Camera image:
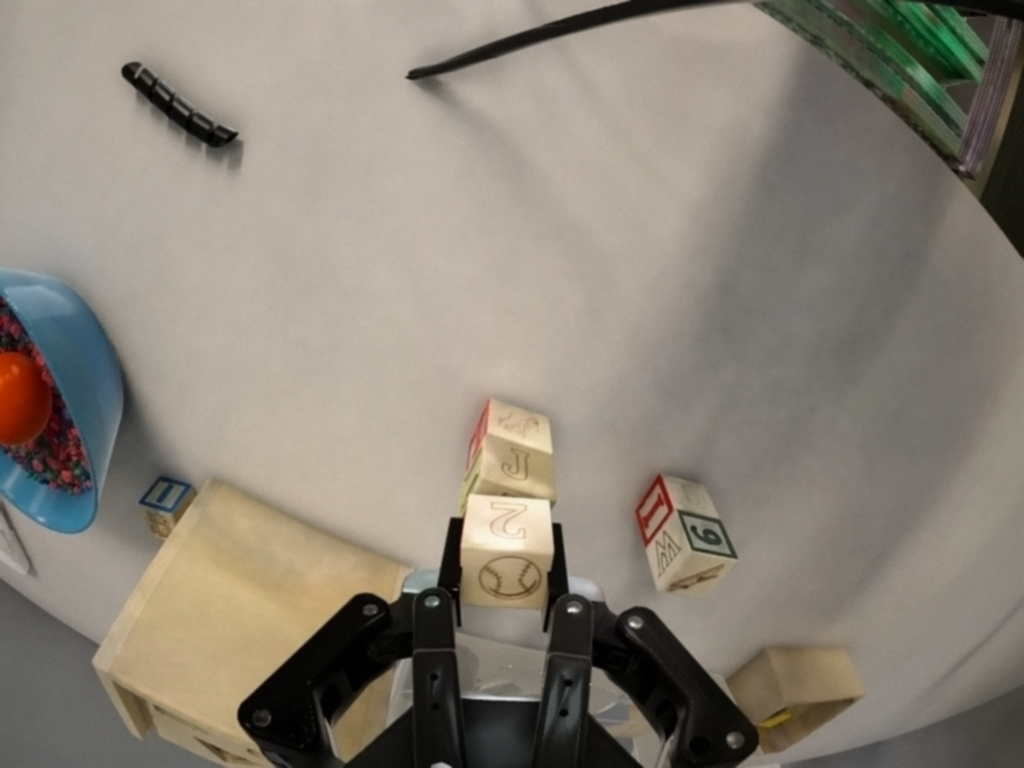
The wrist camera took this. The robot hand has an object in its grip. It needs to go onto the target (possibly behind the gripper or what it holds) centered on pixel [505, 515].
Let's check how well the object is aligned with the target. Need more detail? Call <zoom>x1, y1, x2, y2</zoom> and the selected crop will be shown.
<zoom>400, 420, 590, 610</zoom>
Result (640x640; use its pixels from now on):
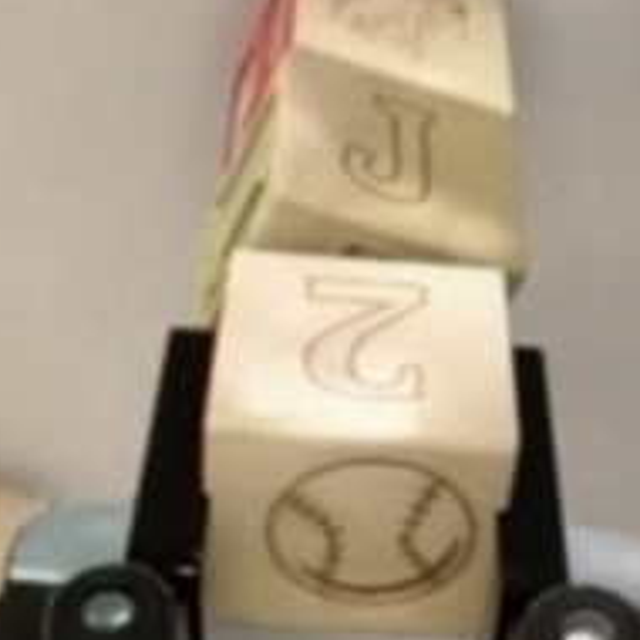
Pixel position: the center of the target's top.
[355, 322]
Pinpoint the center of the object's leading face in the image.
[357, 358]
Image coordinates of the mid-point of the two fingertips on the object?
[354, 399]
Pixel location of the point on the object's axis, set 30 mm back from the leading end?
[351, 541]
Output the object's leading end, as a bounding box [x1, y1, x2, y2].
[222, 242, 505, 461]
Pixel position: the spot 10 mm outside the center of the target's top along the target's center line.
[354, 383]
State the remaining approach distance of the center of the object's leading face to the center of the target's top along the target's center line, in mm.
3.9 mm
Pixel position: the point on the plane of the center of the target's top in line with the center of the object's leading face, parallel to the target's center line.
[358, 335]
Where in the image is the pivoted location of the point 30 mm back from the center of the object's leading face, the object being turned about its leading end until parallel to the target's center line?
[354, 562]
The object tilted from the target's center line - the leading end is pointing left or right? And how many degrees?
Right, 1°
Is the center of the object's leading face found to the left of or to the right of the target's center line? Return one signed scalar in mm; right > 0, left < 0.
0.4
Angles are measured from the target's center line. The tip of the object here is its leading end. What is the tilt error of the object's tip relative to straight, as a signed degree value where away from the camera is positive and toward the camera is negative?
+6°
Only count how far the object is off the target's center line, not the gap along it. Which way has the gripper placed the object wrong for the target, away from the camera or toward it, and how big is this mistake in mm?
Away from the camera, 2.2 mm.
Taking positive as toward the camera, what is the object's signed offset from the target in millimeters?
-2.2 mm
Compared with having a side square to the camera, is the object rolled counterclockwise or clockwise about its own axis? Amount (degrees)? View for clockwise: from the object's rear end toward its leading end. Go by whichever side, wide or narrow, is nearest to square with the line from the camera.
Clockwise, 3°
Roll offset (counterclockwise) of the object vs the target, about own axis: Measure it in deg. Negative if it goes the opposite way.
18
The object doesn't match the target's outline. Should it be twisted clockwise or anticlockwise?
clockwise
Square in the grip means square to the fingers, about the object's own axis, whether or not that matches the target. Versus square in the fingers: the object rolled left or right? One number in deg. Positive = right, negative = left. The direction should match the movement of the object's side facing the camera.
2
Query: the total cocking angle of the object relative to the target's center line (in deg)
6°
